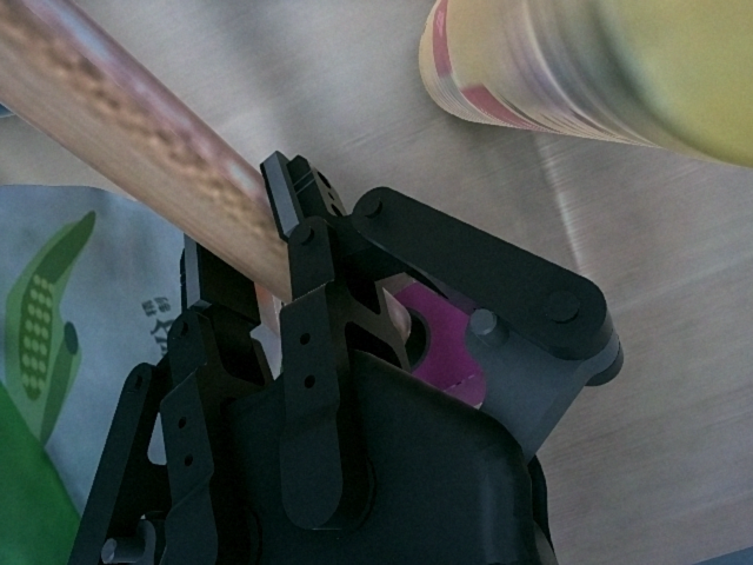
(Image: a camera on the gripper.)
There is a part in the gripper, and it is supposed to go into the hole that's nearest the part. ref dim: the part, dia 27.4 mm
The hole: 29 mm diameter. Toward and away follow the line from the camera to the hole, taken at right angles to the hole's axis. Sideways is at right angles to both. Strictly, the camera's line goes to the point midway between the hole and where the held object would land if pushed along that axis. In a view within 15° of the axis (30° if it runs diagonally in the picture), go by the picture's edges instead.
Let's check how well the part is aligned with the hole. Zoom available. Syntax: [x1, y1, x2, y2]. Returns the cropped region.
[200, 130, 470, 400]
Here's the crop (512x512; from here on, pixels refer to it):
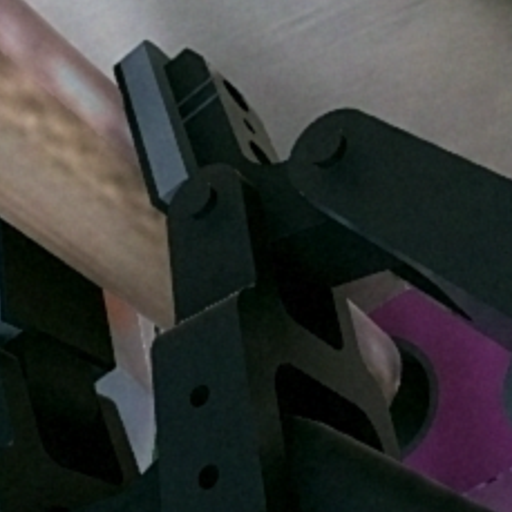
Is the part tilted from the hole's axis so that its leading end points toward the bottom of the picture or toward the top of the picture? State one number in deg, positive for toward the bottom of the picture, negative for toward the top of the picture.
1
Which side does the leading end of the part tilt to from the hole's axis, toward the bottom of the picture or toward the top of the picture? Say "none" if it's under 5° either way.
none
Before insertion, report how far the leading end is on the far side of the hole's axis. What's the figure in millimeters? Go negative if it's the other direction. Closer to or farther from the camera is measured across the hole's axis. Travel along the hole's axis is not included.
0.5
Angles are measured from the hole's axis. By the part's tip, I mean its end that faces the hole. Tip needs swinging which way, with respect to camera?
Away from the camera.
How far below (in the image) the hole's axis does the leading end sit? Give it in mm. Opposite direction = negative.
0.0
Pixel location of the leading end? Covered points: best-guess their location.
(350, 385)
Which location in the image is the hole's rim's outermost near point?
(415, 436)
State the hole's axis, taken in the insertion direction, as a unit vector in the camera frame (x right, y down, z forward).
[0.46, 0.44, 0.77]
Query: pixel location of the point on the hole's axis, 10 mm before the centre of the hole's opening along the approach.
(351, 386)
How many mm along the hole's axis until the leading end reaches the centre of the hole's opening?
9.8 mm
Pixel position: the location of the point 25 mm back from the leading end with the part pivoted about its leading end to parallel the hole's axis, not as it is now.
(294, 341)
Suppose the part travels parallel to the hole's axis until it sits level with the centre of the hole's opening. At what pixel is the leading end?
(369, 400)
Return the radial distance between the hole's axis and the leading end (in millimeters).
0.5
